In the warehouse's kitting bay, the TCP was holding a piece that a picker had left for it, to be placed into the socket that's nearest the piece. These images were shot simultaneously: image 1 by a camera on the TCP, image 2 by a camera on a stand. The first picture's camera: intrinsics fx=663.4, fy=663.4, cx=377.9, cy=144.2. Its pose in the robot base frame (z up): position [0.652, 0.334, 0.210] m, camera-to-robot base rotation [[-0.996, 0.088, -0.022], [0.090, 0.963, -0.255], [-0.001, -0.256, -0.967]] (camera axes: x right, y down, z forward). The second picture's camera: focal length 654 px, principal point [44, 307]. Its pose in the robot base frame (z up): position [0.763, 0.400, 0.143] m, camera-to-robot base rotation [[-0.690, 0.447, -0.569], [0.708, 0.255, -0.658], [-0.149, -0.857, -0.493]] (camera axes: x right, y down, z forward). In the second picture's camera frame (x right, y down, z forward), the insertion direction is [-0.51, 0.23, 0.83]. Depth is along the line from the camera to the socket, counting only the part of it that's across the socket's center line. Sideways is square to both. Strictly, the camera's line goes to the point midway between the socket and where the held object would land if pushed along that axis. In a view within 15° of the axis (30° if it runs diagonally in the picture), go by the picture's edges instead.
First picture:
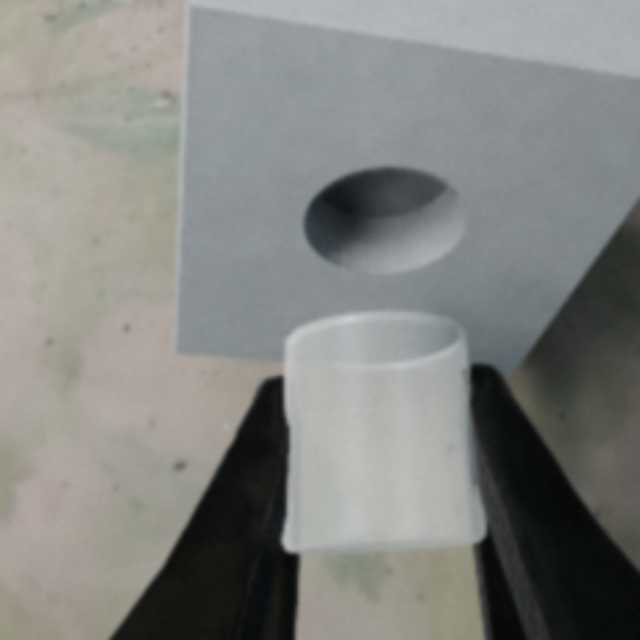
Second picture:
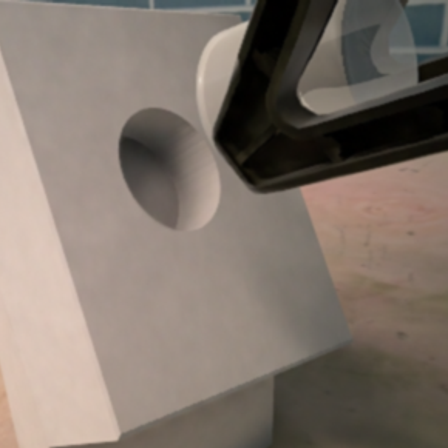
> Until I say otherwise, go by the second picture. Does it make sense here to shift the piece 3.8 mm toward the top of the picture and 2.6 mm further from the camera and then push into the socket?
Not yet. That move goes the wrong way. Swing the piece's rear end 13.5 degrees toward the top of the picture, pivoting on its leading end. Shift the piece 3.8 mm toward the bottom of the picture and 2.6 mm further from the camera. Then guide it straight in.
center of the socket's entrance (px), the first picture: [385, 225]
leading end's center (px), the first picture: [375, 340]
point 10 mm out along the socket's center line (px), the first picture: [389, 272]
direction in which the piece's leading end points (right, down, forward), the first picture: [-0.05, -0.84, 0.55]
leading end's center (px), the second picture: [241, 102]
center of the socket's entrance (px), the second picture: [171, 168]
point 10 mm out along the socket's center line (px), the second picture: [204, 148]
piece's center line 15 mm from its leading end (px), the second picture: [318, 78]
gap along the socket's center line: 24.3 mm
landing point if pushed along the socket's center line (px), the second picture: [155, 157]
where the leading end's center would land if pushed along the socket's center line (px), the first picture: [368, 212]

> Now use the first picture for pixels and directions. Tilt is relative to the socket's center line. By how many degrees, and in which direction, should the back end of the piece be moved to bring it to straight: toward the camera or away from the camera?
13.6°, toward the camera

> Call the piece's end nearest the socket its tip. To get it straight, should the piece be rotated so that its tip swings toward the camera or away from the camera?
Away from the camera
